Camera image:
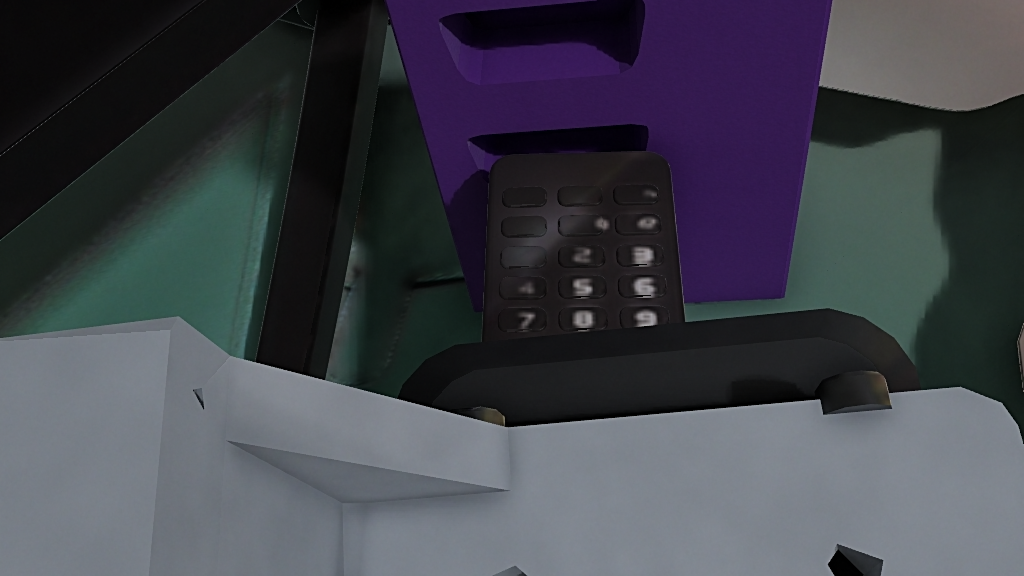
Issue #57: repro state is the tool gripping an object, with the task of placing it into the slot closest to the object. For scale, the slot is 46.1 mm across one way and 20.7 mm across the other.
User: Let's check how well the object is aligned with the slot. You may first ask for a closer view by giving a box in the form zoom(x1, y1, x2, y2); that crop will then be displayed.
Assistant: zoom(460, 20, 840, 400)
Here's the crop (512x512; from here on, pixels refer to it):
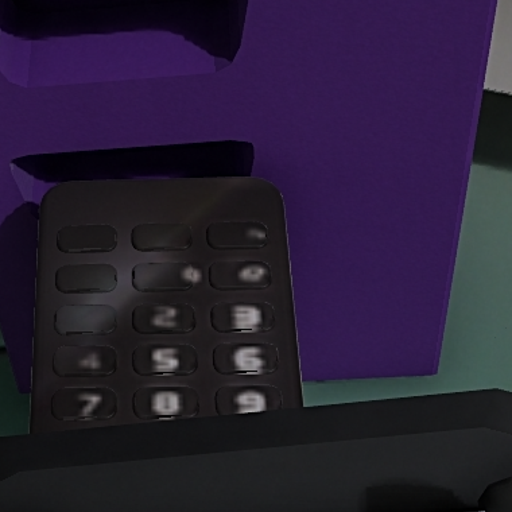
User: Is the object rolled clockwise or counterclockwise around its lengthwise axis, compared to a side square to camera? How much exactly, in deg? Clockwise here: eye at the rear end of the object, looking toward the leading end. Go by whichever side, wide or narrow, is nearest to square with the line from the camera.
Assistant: clockwise, 1°
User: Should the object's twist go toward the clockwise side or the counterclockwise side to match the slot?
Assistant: counterclockwise
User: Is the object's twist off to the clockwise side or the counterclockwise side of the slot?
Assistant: clockwise
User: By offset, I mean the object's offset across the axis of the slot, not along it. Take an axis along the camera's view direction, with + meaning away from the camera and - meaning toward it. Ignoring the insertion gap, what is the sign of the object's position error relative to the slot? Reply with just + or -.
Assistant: +
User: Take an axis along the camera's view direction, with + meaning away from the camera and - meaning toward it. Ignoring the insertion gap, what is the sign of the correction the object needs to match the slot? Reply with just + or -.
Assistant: -
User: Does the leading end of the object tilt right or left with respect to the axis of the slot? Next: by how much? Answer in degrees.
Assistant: left, 1°
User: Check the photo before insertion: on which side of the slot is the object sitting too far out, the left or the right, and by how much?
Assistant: The right, 5.0 mm
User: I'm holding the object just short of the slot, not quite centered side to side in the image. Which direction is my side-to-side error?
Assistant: Rightward.
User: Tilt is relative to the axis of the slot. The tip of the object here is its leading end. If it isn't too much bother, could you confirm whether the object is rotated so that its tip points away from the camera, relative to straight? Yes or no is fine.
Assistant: No
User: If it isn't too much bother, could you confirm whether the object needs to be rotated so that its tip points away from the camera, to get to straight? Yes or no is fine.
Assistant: Yes
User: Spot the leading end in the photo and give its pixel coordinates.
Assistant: [160, 206]
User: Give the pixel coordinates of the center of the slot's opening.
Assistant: [134, 187]
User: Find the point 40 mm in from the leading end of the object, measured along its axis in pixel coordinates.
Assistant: [164, 382]
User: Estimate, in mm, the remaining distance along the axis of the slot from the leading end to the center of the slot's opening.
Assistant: 3.4 mm
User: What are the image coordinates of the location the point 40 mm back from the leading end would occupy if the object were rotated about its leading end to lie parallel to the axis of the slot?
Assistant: [160, 372]
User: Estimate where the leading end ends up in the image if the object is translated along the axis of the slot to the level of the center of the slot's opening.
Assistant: [160, 194]
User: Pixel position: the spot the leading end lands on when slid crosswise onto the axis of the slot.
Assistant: [134, 199]
